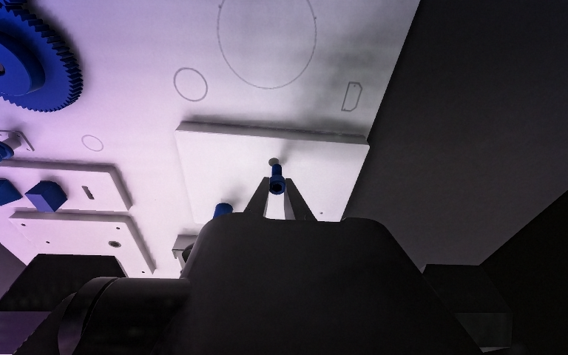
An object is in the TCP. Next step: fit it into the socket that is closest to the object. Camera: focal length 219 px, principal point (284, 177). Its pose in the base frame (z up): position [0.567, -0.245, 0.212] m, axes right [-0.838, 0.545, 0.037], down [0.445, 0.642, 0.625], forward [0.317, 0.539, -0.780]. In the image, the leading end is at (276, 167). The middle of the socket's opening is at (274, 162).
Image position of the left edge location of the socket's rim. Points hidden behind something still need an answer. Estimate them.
(268, 162)
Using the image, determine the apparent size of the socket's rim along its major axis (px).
11 px
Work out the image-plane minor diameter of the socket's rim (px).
9 px
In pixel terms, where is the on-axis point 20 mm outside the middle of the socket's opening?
(274, 177)
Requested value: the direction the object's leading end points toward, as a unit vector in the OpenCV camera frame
[-0.03, -0.54, 0.84]
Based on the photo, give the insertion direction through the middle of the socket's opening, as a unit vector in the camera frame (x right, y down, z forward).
[-0.04, -0.62, 0.78]
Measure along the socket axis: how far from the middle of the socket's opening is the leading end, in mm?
4.1 mm
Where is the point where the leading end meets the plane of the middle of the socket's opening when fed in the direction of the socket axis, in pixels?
(276, 164)
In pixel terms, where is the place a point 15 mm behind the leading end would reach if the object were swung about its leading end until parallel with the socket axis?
(277, 179)
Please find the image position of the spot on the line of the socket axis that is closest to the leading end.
(274, 165)
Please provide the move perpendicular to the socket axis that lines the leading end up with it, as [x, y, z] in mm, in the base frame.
[0.5, -3.2, 0.0]
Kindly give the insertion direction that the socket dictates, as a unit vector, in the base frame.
[0.00, 0.00, -1.00]
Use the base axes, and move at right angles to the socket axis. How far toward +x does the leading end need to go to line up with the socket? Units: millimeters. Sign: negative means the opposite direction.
0.5
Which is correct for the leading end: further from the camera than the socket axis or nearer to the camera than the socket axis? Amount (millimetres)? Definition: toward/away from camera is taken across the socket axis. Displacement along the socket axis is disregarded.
further, 2.4 mm
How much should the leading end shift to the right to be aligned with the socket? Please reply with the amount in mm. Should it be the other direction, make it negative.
-2.2
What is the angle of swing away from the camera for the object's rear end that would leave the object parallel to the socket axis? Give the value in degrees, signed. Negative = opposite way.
6
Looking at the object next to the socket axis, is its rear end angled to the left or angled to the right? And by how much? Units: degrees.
0°
